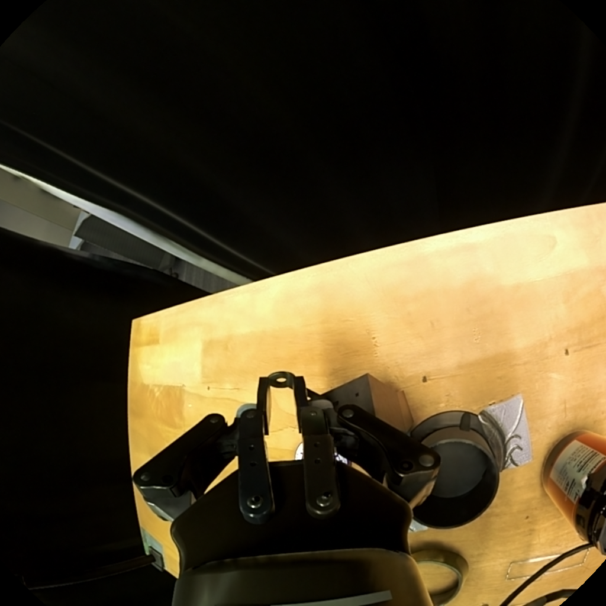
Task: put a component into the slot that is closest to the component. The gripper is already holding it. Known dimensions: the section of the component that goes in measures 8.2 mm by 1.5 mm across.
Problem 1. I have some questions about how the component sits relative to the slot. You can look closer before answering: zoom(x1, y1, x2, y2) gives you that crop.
zoom(270, 360, 370, 460)
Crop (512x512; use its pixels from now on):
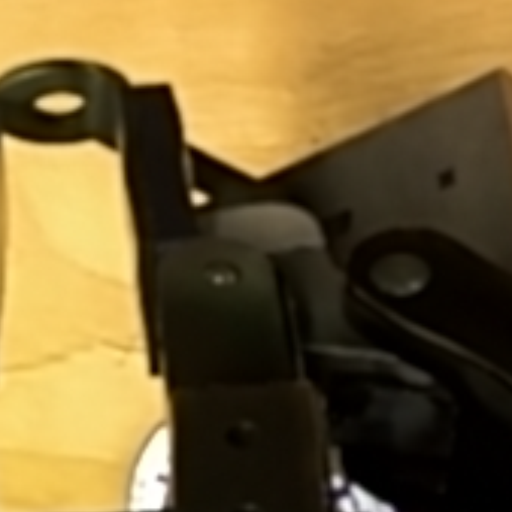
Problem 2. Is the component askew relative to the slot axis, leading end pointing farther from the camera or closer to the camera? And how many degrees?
Farther, 1°
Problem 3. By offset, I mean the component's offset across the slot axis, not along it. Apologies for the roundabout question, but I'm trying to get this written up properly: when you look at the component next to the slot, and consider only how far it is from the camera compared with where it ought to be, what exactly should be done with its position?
Move it closer to the camera
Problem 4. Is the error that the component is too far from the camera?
Yes
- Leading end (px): [272, 207]
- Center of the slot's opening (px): [324, 230]
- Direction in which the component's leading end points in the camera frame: [0.66, 0.52, 0.54]
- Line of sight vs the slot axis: 42°
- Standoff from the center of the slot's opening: 5 mm
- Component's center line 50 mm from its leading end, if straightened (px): [25, 88]
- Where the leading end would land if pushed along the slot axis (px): [295, 218]
